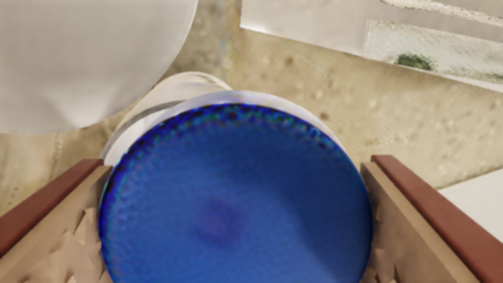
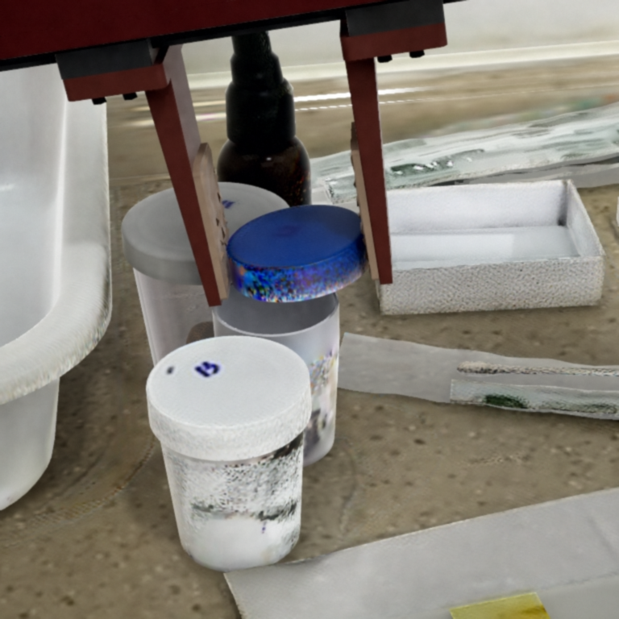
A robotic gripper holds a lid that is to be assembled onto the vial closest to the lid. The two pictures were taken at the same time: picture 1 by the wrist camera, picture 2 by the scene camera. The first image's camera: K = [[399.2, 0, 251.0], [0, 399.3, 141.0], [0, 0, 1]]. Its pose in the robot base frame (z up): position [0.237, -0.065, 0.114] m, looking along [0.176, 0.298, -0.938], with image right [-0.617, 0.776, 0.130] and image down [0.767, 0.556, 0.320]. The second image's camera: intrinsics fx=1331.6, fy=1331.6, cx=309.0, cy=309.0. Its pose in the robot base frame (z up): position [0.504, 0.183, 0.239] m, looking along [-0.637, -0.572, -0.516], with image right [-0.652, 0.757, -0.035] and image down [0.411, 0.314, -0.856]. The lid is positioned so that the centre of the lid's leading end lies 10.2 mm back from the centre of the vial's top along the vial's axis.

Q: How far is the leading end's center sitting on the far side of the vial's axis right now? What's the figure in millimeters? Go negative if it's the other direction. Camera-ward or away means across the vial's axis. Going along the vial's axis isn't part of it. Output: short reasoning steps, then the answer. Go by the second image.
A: The second image: leading end at [301, 267], vial at [275, 301]
The first image: leading end at [238, 208], vial at [192, 193]
Let g be the gap along the axis, d the offset away from the second image's camera, and s the offset to the right in the second image
s ≈ 8.0 mm
In the second image it looks 9.2 mm out along the axis: 0.86 g + 0.51 d - 0.01 s = 9.2
In the first image it looks 2.5 mm out along the axis: 0.44 g - 0.89 d - 0.13 s = 2.5
Solving: g = 10.2 mm, d = 1.0 mm
So: 1.0
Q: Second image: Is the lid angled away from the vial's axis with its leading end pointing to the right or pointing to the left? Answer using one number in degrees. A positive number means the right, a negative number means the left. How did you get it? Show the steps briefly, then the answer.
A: Leading end at [301, 267]
10 mm back along its center line: [295, 236]
If it were straight, that would be at [300, 236]
The difference has a component of 4.6 px to the left
At about 3.55 px/mm, that's 4.6 / 3.55 = 1.3 mm
Its back end leans asin(1.3 / 10) = 7° that way, so its leading end points to the right
So: 7
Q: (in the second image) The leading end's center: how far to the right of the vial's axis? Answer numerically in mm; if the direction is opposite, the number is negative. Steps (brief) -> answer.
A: Leading end at [301, 267], vial at [275, 301]
Gap along the axis ≈ 10.2 mm
Pushed straight on, it lands at [302, 298]
Its miss has a component of 27.7 px to the right
Scale that way ≈ 3.47 px/mm
Offset = 27.7 / 3.47 = 8.0 mm
So: 8.0
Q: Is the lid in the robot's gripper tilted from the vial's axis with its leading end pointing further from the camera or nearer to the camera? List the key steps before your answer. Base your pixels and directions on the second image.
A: If it were straight, the lid would be seen about 61° from end-on
It's seen about 63° from end-on
Its back end leans 63 - 61 = 2° further from the camera, so its leading end points nearer to the camera
So: nearer
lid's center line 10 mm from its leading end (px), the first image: [235, 239]
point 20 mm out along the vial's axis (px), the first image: [190, 254]
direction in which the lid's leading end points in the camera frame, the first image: [0.00, -0.29, 0.96]
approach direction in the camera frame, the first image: [-0.13, -0.32, 0.94]
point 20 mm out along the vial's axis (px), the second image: [271, 240]
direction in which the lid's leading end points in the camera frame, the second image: [0.16, 0.86, 0.47]
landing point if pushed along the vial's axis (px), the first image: [233, 183]
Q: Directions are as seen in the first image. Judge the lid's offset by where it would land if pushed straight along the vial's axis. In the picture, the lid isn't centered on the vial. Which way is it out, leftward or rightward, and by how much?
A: Rightward, 8.0 mm
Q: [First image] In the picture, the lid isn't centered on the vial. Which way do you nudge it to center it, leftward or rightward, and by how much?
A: Leftward, 8.0 mm
